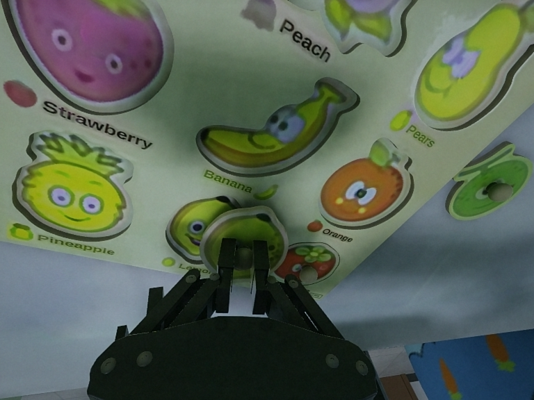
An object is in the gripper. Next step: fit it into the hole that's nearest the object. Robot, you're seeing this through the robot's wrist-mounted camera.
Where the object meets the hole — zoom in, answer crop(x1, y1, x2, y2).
crop(90, 120, 370, 400)
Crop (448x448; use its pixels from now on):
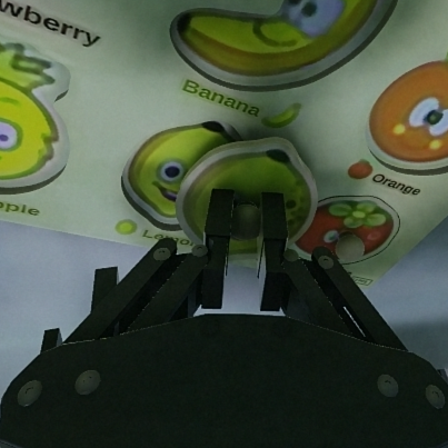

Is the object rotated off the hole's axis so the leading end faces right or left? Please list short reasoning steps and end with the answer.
Leading end at (247, 201)
10 mm back along its center line: (246, 220)
If it were straight, that would be at (249, 223)
The difference has a component of 3.2 px left
At about 2.97 px/mm, that's 3.2 / 2.97 = 1.1 mm
Its back end leans asin(1.1 / 10) = 6° that way, so its leading end points right
=> right

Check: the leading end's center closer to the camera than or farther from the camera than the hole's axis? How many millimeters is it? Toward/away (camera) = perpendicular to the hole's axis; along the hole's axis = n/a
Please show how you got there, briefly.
Leading end at (247, 201), hole at (193, 182)
Gap along the axis ≈ 11.2 mm
Pushed straight in, it lands at (244, 179)
Its miss has a component of 0.1 px farther from the camera
Scale that way ≈ 1.91 px/mm
Offset = 0.1 / 1.91 = 0.1 mm
=> 0.1 mm farther

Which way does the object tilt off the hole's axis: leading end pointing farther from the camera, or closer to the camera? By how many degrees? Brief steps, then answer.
If it were straight, the object would be seen about 48° from end-on
It's seen about 41° from end-on
Its back end leans 48 - 41 = 7° closer to the camera, so its leading end points farther from the camera
=> 7 deg farther
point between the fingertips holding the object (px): (246, 209)
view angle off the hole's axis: 45 deg
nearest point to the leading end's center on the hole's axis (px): (193, 204)
